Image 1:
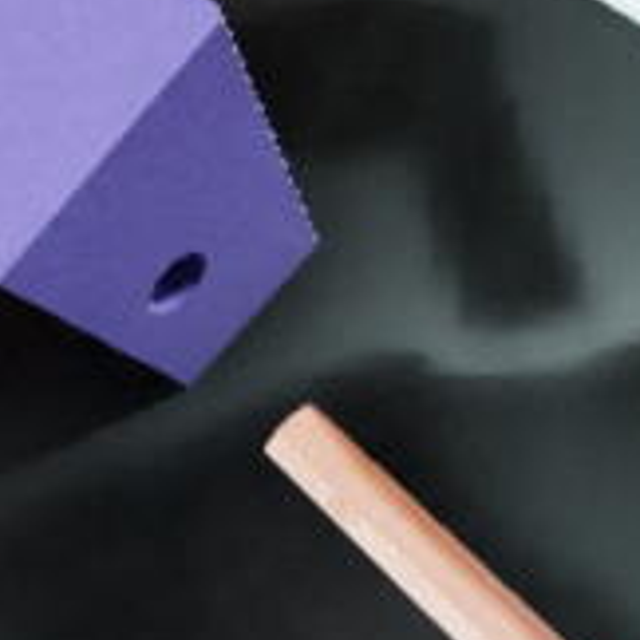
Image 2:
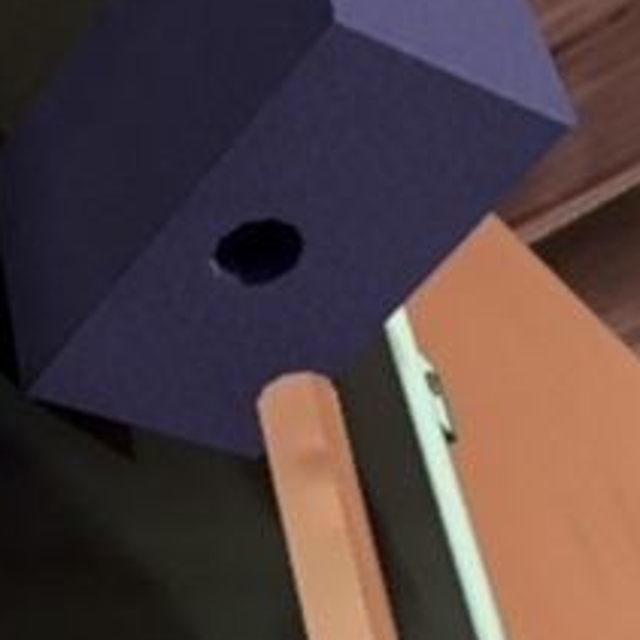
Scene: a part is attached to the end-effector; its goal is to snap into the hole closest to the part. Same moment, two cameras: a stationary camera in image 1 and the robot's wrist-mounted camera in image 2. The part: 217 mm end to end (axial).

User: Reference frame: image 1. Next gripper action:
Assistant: Shift the part 2.9 mm up in the image and 2.9 mm away from the camera. Then push it straight in.
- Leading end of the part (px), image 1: (288, 427)
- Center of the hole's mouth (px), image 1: (177, 284)
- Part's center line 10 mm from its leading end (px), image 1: (368, 506)
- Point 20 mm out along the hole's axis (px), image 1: (320, 414)
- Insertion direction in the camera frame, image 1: [-0.67, -0.67, 0.32]
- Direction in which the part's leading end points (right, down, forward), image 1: [-0.66, -0.68, 0.34]
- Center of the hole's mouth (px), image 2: (258, 253)
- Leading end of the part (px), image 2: (296, 397)
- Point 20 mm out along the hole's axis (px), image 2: (305, 435)
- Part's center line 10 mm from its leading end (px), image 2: (322, 498)
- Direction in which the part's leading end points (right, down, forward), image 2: [-0.23, -0.73, 0.64]
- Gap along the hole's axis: 19.3 mm
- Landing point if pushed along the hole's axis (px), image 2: (250, 220)
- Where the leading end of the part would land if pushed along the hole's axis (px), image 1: (149, 296)
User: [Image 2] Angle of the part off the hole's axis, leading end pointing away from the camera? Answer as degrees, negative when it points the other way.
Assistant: 2
